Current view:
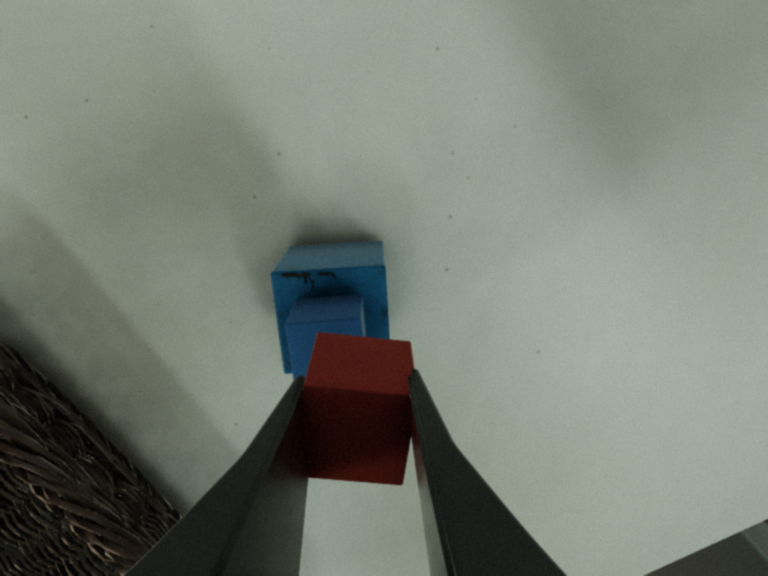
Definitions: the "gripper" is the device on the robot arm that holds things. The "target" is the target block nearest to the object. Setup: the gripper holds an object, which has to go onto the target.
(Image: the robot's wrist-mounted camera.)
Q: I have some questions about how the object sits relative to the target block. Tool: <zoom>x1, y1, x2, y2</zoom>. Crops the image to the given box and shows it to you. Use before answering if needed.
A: <zoom>180, 230, 420, 470</zoom>
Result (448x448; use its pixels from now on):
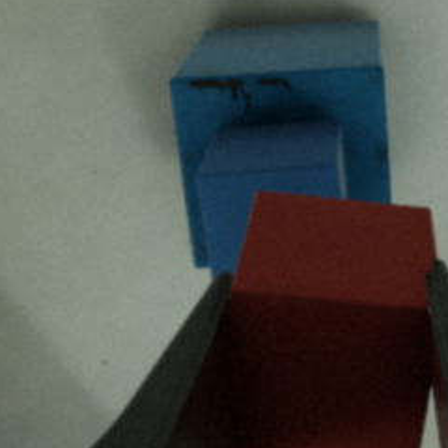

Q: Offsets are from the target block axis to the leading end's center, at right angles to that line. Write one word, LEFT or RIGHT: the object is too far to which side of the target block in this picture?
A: RIGHT

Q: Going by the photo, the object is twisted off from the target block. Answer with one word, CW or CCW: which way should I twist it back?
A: CCW

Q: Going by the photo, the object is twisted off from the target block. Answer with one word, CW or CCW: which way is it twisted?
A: CW

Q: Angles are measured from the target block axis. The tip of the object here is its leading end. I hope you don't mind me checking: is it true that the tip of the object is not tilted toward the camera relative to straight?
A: No

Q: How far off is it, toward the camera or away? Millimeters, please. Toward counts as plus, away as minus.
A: +13.2 mm

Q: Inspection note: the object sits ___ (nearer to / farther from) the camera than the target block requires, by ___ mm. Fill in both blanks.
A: Nearer to, 13.2 mm

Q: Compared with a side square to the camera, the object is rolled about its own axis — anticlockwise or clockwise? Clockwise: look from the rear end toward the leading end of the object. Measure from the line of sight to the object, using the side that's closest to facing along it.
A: clockwise

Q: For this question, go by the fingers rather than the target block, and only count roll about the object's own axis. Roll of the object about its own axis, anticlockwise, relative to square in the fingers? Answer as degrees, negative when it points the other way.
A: -10
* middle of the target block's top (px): (274, 234)
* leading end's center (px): (335, 274)
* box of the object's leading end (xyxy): [244, 188, 431, 353]
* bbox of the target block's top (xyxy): [194, 163, 350, 302]
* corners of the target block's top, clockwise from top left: (194, 174), (337, 163), (350, 291), (213, 302)
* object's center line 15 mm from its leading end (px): (331, 328)
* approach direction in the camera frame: [-0.01, -0.31, 0.95]
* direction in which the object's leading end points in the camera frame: [-0.01, -0.38, 0.93]
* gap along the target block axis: 37.5 mm
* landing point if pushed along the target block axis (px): (341, 186)
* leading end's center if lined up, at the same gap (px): (252, 332)
